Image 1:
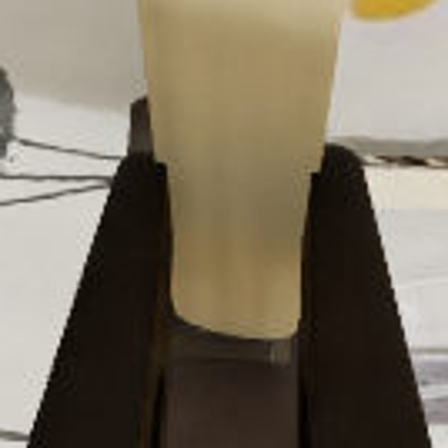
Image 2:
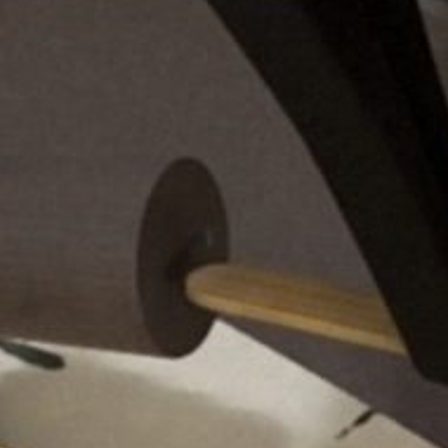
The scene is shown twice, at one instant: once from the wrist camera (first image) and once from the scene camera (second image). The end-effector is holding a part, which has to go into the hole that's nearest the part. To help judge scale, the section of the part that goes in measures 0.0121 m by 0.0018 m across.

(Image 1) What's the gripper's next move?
Tilt the part's tail end 6.7 degrees down in the image, pivoting on its leading end. Turn it 7.6 degrees counterclockwise, as seen from its tail end. Shift the part 3 mm left and 2 mm down in the image. Then guide it straight in.

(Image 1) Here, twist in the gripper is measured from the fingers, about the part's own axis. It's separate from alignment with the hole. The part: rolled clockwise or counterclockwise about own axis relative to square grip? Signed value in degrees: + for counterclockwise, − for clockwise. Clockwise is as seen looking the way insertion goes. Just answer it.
-8.4
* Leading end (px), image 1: (236, 328)
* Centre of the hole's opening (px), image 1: (211, 345)
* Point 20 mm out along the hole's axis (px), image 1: (206, 313)
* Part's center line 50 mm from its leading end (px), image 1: (236, 139)
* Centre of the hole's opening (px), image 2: (186, 258)
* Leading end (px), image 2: (190, 278)
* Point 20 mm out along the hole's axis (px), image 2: (326, 271)
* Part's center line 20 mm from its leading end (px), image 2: (333, 309)
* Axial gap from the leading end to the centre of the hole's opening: 2 mm
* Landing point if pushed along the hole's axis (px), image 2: (180, 277)
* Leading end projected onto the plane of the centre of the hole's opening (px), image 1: (236, 330)

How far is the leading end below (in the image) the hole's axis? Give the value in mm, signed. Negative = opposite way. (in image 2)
+3

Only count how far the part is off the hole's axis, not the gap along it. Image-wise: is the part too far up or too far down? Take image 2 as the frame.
Too far down
